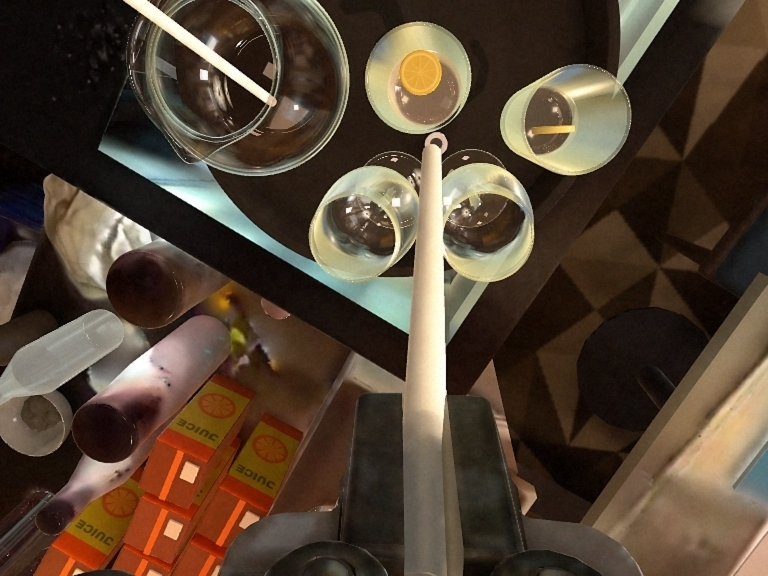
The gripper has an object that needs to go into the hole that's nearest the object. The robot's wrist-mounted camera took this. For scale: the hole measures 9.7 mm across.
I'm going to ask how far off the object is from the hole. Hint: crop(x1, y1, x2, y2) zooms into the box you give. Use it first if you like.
crop(380, 100, 480, 200)
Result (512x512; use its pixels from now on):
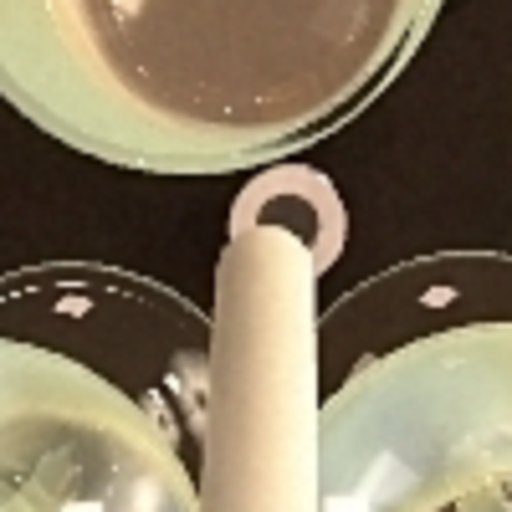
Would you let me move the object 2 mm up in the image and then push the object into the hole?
Not yet. That move goes the wrong way. Swing the object's tail end 14 degrees up in the image, pivoting on its leading end. Shift the object 2 mm down in the image. Then guide it straight in.
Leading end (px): (265, 273)
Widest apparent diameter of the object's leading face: 95 px
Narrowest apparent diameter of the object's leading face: 92 px
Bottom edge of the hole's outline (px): (286, 260)
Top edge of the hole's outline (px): (288, 192)
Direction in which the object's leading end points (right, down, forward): [0.08, -0.49, 0.87]
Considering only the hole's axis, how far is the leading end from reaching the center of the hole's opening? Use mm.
Hard to tell when looking along the axis: roughly 170 to 217 mm. A look from the side would settle it.
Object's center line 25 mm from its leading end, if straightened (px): (260, 286)
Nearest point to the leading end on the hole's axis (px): (271, 291)
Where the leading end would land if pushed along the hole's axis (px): (283, 215)
